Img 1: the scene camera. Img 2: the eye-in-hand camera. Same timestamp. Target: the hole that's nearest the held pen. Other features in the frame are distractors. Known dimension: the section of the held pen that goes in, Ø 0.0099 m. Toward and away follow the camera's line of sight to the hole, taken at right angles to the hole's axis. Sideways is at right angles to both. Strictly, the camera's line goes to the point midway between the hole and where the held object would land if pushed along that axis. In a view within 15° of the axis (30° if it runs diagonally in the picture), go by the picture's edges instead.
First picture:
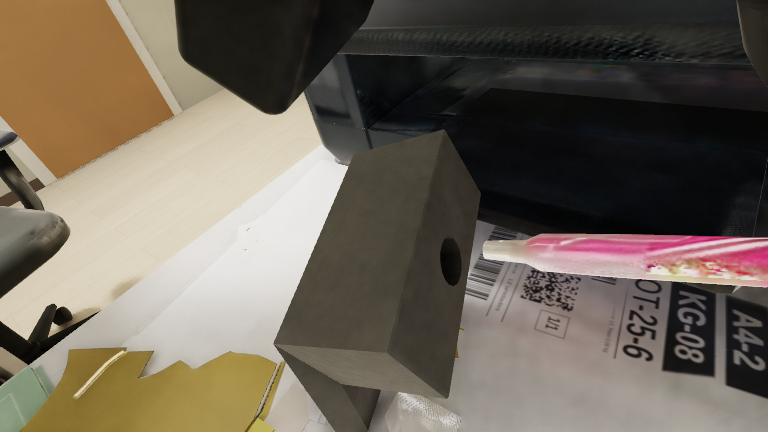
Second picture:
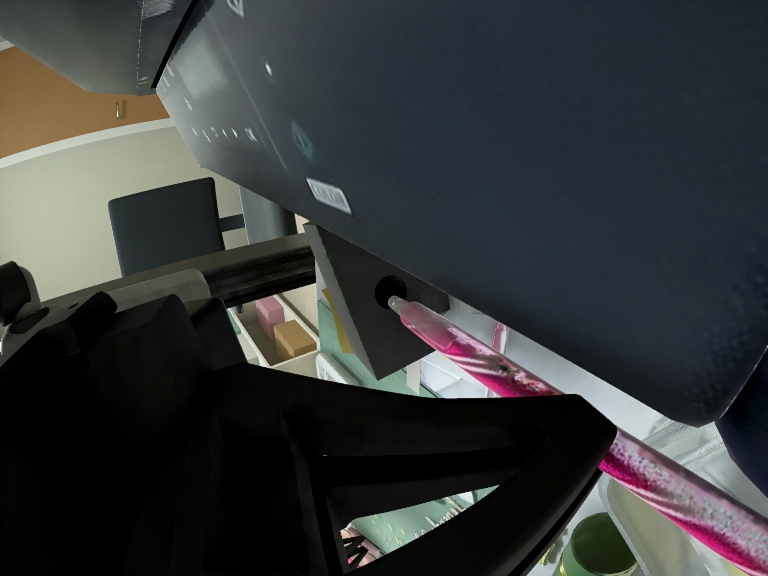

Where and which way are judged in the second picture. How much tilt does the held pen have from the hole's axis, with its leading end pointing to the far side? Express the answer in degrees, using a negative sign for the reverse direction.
-7

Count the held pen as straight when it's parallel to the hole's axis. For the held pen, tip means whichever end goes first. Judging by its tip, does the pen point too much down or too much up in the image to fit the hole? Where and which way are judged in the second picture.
up

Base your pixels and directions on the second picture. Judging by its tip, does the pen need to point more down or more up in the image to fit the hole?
down

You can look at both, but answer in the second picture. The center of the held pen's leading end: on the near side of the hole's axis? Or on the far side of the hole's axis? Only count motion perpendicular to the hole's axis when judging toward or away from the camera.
near side
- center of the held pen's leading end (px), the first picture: (486, 249)
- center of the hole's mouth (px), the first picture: (451, 261)
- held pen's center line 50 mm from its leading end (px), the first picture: (711, 260)
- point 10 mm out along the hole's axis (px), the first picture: (482, 259)
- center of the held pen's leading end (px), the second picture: (393, 301)
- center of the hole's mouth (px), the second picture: (391, 292)
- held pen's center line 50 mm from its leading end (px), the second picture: (468, 353)
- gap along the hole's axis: 12.7 mm
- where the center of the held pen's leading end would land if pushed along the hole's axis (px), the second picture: (382, 295)
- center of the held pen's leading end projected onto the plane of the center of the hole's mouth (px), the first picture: (446, 253)

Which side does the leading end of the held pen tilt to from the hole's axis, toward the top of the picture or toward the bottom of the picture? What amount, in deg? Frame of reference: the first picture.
up, 7 degrees

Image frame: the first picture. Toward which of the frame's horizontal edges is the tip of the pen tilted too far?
Toward the top edge
